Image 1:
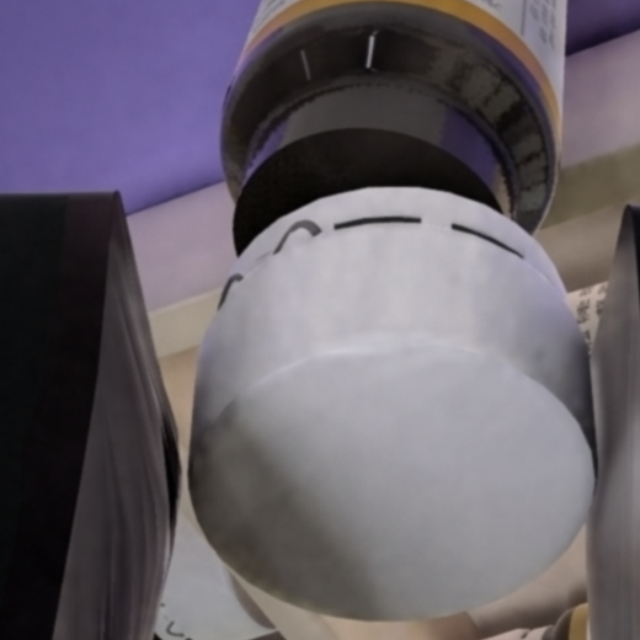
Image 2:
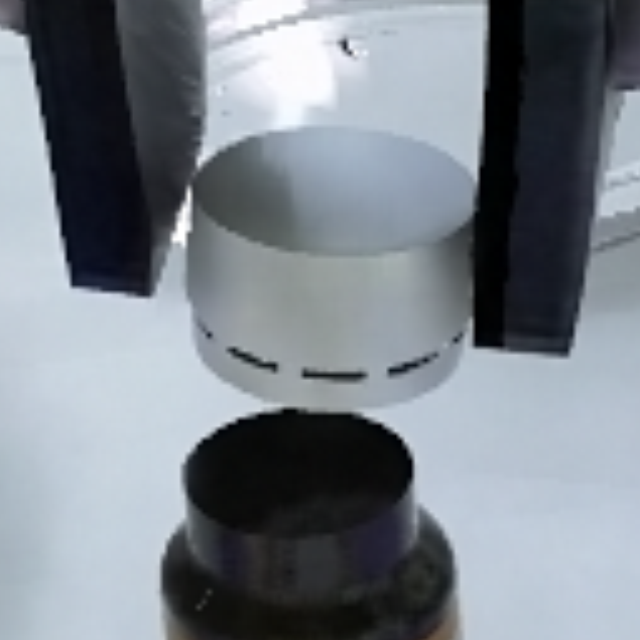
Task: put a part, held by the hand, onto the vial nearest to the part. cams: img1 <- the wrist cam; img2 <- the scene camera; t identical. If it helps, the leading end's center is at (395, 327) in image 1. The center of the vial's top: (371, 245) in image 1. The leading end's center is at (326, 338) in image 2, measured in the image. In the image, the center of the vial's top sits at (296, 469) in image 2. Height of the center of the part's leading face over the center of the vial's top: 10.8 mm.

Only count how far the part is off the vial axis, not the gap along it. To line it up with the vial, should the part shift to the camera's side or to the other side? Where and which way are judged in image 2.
the camera's side

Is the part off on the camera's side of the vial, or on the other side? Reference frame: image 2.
the other side
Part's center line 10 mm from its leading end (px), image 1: (395, 448)
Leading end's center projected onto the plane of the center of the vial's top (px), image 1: (414, 220)

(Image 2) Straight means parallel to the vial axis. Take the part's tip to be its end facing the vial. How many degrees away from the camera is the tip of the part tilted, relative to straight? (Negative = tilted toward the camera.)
2°
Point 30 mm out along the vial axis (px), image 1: (297, 606)
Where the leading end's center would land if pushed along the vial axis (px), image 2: (335, 455)
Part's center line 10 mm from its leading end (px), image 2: (332, 226)
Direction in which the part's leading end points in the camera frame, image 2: [0.06, 0.87, 0.49]
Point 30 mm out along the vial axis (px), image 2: (265, 127)

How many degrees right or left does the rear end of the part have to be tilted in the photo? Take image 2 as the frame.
6° left.

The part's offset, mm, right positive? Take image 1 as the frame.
2.4 mm

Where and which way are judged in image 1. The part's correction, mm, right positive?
-2.4 mm
